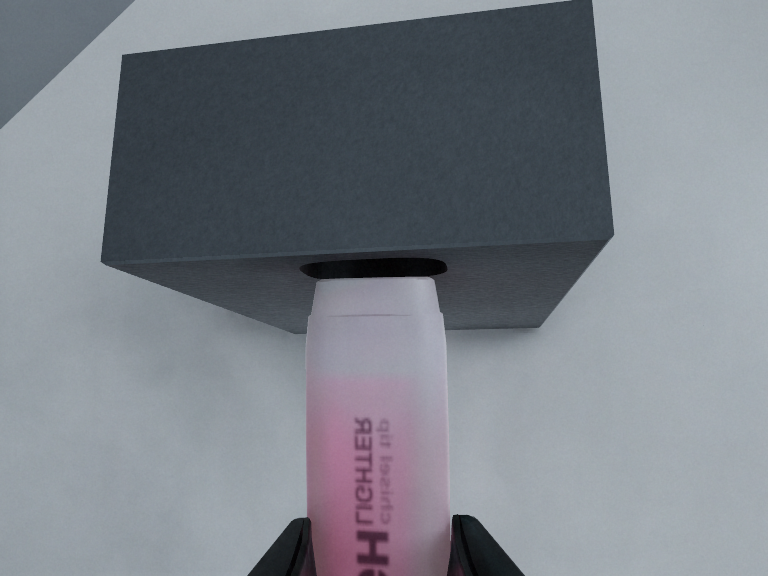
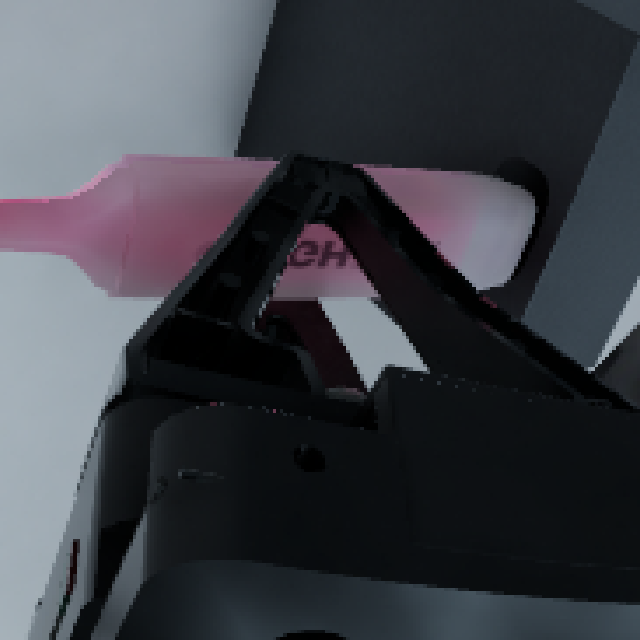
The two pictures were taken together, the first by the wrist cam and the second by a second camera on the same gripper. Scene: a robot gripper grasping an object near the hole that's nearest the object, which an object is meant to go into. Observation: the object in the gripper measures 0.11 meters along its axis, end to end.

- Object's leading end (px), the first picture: [375, 278]
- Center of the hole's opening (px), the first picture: [373, 269]
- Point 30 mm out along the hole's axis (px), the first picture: [373, 441]
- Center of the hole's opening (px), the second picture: [507, 221]
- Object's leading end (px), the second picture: [510, 235]
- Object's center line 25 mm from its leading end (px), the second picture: [407, 235]
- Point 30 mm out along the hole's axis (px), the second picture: [400, 238]
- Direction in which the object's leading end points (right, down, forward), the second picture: [0.84, 0.07, 0.53]
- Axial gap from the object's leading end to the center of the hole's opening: 2 mm
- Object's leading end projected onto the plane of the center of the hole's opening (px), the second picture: [518, 234]
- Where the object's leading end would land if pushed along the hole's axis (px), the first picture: [375, 264]
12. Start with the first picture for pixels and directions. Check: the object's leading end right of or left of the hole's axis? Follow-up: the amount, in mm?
0 mm
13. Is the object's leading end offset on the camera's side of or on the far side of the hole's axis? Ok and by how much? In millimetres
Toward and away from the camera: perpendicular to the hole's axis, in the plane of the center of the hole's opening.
4 mm to the camera's side
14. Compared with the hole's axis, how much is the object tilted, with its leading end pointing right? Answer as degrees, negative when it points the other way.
-1
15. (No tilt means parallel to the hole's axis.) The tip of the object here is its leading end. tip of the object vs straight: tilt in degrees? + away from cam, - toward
-11°
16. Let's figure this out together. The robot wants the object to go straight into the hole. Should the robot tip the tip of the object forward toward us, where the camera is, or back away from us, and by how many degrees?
Back away from us, 11 degrees.
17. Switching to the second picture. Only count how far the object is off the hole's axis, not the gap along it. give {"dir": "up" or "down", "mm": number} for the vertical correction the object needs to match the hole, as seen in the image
{"dir": "up", "mm": 3}
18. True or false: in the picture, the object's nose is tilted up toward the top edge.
False
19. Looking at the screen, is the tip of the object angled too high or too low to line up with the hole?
Too low
